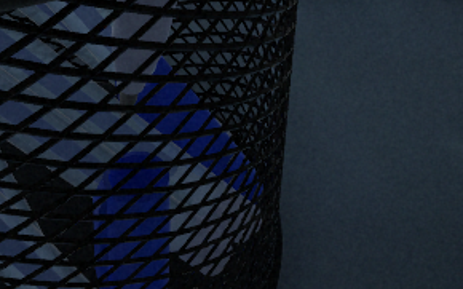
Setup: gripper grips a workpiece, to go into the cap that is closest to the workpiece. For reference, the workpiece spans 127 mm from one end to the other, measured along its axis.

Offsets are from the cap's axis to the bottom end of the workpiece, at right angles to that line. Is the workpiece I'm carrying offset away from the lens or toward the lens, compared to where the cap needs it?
It's offset toward the lens.
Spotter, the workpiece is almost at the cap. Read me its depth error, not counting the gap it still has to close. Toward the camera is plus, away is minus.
+5 mm
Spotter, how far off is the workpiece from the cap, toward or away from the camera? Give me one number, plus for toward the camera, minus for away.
+5 mm
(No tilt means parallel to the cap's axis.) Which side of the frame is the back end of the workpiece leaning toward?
Right
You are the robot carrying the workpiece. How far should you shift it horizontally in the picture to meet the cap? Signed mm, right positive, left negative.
+1 mm
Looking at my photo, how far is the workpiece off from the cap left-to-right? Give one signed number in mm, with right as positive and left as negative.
-1 mm
